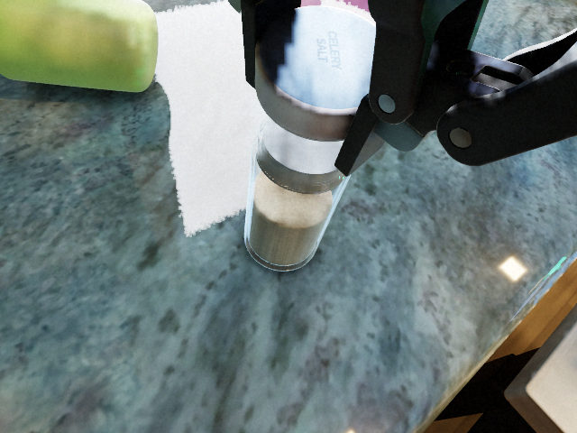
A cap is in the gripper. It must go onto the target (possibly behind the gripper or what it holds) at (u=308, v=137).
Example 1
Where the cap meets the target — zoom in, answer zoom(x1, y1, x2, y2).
zoom(230, 0, 430, 200)
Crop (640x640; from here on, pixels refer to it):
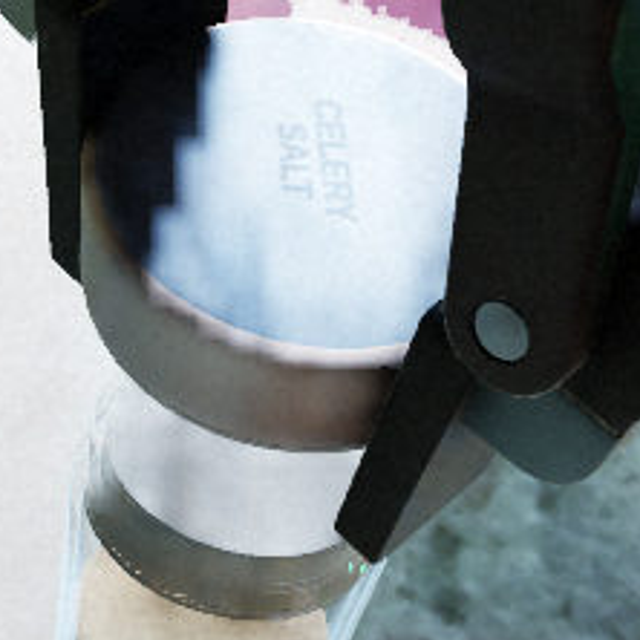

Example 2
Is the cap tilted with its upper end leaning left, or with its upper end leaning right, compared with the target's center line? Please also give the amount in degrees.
1° left

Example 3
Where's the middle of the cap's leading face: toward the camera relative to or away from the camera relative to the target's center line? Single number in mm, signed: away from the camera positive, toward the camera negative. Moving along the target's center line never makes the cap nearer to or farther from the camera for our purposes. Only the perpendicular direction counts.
-0.4

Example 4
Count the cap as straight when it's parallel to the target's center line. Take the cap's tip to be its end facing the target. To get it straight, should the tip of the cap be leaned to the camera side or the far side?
Lean it 12° to the camera side.

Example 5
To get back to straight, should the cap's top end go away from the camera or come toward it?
Away
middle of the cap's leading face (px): (291, 281)
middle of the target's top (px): (249, 439)
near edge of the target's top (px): (219, 554)
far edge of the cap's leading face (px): (330, 135)
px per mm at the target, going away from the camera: 5.4
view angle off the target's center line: 48°
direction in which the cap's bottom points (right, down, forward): [-0.09, 0.38, 0.92]
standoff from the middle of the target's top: 23.5 mm
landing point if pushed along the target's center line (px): (248, 441)
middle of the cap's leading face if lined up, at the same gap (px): (293, 279)
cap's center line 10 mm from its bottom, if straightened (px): (314, 197)
